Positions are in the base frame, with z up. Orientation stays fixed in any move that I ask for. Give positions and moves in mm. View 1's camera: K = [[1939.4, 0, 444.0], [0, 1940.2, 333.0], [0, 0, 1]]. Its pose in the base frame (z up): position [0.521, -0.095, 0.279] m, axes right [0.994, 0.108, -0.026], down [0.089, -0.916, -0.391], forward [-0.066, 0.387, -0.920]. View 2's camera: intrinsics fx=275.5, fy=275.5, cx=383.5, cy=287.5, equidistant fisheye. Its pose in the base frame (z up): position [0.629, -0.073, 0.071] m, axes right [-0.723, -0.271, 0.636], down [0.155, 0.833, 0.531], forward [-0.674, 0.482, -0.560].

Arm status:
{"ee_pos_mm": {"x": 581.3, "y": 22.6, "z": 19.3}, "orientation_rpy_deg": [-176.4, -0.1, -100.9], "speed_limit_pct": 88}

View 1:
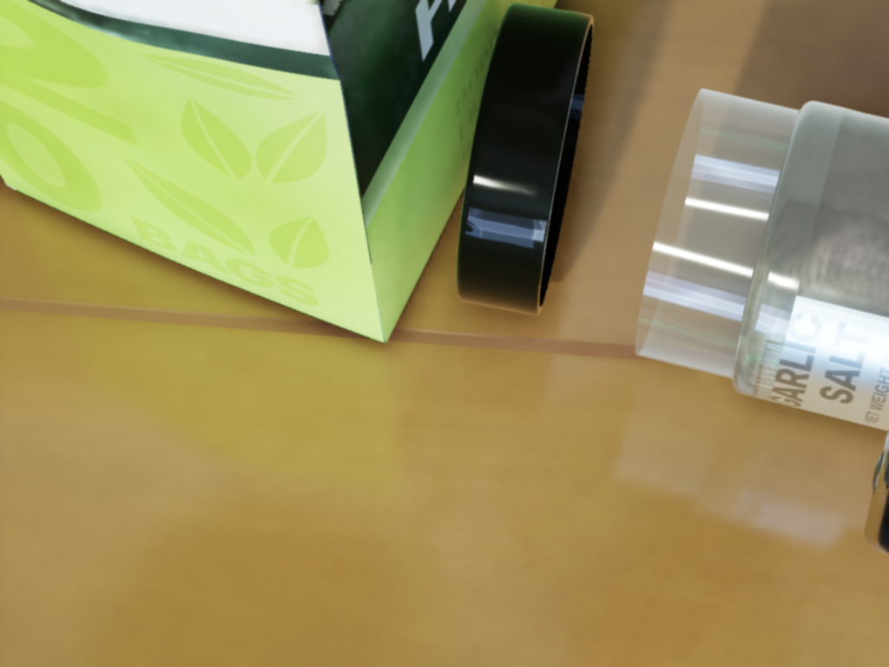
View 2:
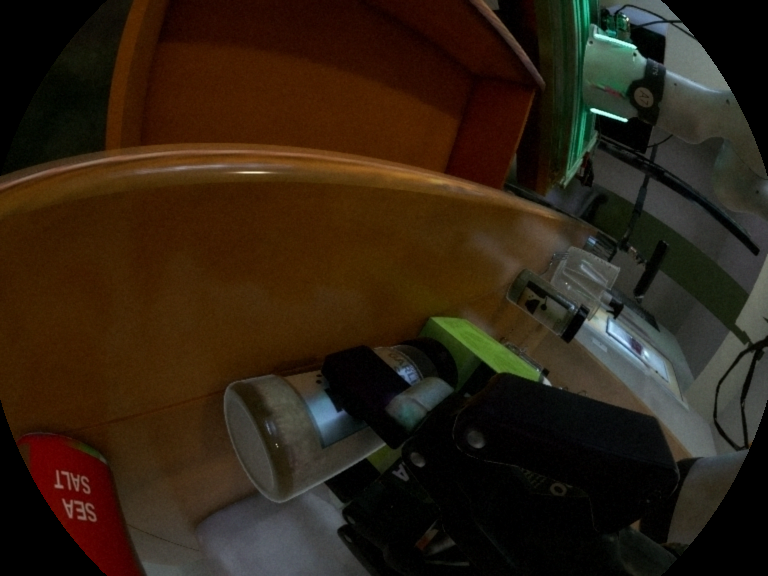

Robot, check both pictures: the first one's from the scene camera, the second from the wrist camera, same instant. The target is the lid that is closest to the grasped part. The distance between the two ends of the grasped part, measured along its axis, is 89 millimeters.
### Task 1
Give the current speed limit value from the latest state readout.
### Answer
88%
